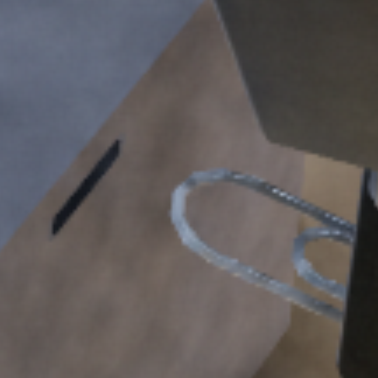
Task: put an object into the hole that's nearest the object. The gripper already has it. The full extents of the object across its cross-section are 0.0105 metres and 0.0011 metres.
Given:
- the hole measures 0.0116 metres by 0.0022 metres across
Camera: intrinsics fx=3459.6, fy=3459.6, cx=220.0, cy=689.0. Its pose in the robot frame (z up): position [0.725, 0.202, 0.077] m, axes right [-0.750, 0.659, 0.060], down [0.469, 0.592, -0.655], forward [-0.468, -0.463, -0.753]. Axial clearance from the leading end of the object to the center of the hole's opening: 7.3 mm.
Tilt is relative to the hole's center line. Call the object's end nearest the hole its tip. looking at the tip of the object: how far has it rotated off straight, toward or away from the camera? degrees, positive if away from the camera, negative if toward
-16°

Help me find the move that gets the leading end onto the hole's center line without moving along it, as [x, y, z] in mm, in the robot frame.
[0.6, 0.2, -2.2]

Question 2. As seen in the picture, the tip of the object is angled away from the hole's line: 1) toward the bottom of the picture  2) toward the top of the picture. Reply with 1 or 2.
2

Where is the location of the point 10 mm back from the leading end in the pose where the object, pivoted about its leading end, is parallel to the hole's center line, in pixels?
[286, 234]

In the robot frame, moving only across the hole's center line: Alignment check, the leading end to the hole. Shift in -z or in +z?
-z

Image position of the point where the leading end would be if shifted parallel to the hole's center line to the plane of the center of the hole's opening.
[91, 160]

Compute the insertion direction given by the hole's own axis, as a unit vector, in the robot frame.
[0.38, -0.93, 0.00]

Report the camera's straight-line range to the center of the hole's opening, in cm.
28.0 cm

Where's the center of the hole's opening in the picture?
[86, 186]

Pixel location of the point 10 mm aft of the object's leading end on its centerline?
[287, 245]

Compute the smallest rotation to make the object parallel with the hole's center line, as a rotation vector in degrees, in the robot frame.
[13, 5, -8]

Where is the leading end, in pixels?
[173, 191]

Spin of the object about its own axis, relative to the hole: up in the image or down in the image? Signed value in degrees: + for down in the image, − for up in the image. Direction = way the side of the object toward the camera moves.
-1

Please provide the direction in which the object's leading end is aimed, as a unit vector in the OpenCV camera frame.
[-0.91, -0.42, -0.03]

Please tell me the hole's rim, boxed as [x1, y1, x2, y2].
[52, 138, 120, 235]
